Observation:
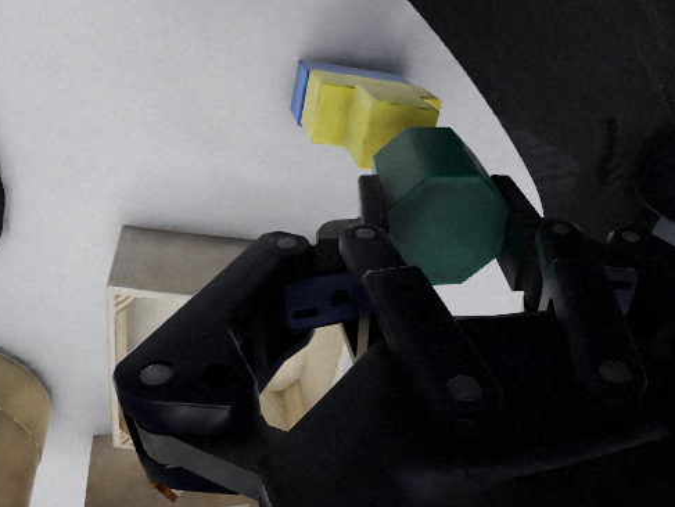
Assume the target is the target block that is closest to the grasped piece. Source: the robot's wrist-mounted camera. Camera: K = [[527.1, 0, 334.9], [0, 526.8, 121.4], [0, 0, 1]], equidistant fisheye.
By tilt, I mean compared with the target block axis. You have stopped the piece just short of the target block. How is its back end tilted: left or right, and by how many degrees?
Left, 12°
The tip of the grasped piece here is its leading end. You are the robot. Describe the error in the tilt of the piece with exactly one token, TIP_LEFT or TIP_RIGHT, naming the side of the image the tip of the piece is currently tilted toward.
TIP_RIGHT
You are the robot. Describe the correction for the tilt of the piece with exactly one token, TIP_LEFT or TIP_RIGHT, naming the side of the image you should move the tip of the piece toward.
TIP_LEFT
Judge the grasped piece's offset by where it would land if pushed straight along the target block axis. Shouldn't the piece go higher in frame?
Yes
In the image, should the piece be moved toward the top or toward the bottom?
Top
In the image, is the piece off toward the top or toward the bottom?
Bottom
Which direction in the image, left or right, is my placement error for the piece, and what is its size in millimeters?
Left, 2.5 mm
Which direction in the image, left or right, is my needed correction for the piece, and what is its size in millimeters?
Right, 2.5 mm
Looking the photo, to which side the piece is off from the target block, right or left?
Left
